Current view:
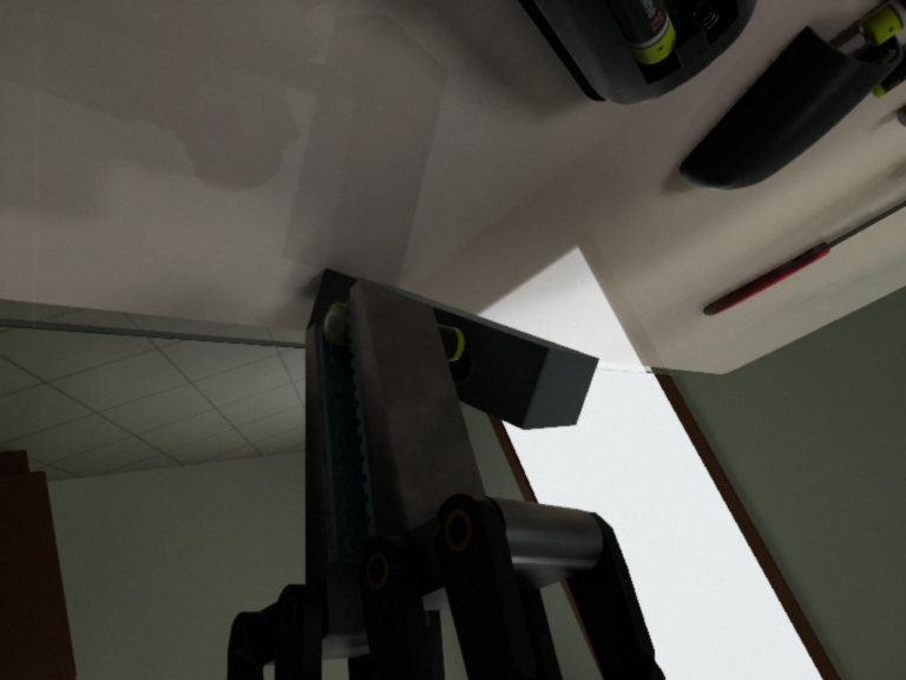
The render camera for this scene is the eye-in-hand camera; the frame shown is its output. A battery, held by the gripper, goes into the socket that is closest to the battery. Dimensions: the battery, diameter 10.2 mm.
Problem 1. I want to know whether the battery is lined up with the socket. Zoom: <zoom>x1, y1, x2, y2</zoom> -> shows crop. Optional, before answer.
<zoom>390, 290, 510, 410</zoom>
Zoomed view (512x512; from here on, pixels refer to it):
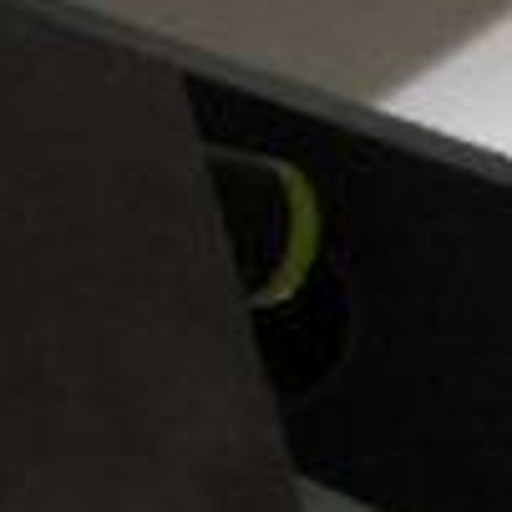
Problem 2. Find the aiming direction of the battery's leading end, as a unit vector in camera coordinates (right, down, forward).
[0.69, 0.13, 0.72]
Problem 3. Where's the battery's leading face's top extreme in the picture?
(279, 161)
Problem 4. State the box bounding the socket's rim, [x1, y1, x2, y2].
[217, 245, 348, 398]
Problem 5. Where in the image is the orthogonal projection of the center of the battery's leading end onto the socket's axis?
(257, 319)
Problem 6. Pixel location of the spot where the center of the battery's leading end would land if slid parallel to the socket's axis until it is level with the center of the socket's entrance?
(293, 238)
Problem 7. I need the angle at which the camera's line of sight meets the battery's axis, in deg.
44
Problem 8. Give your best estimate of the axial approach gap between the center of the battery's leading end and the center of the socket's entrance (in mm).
3.3
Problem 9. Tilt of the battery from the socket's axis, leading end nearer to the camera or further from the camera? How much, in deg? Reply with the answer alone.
12° nearer
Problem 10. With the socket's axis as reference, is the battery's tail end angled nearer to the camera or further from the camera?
Further
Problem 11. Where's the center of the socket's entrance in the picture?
(281, 321)
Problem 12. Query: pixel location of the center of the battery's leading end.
(268, 234)
